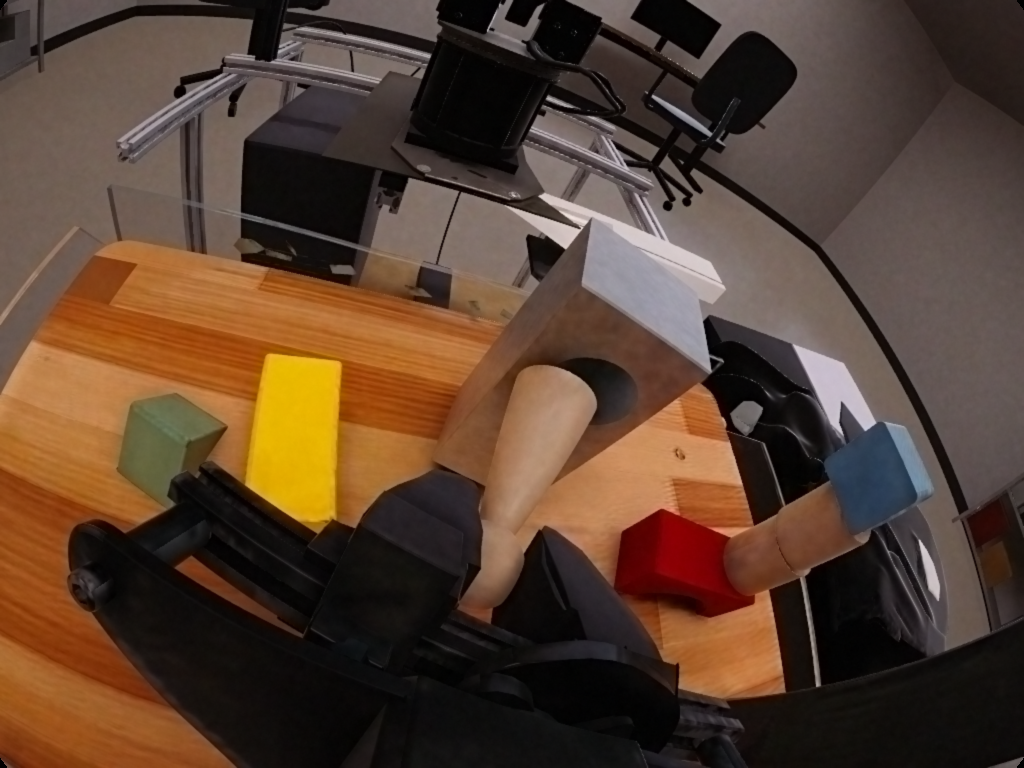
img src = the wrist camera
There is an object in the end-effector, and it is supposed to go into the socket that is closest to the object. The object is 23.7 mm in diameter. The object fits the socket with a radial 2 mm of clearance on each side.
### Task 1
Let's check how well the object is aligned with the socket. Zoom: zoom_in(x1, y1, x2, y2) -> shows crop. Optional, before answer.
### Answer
zoom_in(280, 278, 770, 768)
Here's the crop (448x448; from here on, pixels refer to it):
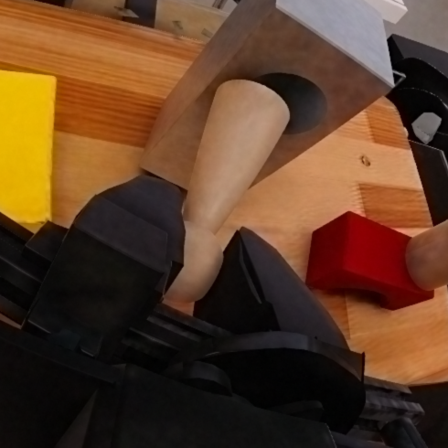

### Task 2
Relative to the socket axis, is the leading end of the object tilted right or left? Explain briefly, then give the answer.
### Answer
Leading end at [252, 107]
50 mm back along its center line: [183, 259]
If it were straight, that would be at [218, 264]
The difference has a component of 36.7 px left
At about 4.21 px/mm, that's 36.7 / 4.21 = 8.7 mm
Its back end leans asin(8.7 / 50) = 10° that way, so its leading end points right
Answer: Right

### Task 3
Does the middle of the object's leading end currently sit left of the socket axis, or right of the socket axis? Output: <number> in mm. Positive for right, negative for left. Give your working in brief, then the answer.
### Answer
Leading end at [252, 107], socket at [283, 106]
Gap along the axis ≈ 4.0 mm
Pushed straight in, it lands at [253, 97]
Its miss has a component of 30.0 px left
Scale that way ≈ 3.22 px/mm
Offset = 30.0 / 3.22 = 9.3 mm
Answer: -9.3

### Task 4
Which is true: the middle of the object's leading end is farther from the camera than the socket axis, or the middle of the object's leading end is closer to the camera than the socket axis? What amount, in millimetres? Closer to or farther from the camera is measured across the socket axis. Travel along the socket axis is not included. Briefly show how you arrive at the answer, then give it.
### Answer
Leading end at [252, 107], socket at [283, 106]
Gap along the axis ≈ 4.0 mm
Pushed straight in, it lands at [253, 97]
Its miss has a component of 3.4 px closer to the camera
Scale that way ≈ 2.22 px/mm
Offset = 3.4 / 2.22 = 1.5 mm
Answer: 1.5 mm closer

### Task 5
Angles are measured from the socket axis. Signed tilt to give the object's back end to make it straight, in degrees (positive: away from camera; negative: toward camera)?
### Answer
-5°

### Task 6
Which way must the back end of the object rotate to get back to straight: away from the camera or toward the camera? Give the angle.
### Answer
Toward the camera, 5°
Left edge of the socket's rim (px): [239, 98]
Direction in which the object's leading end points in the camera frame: [0.38, -0.73, 0.57]
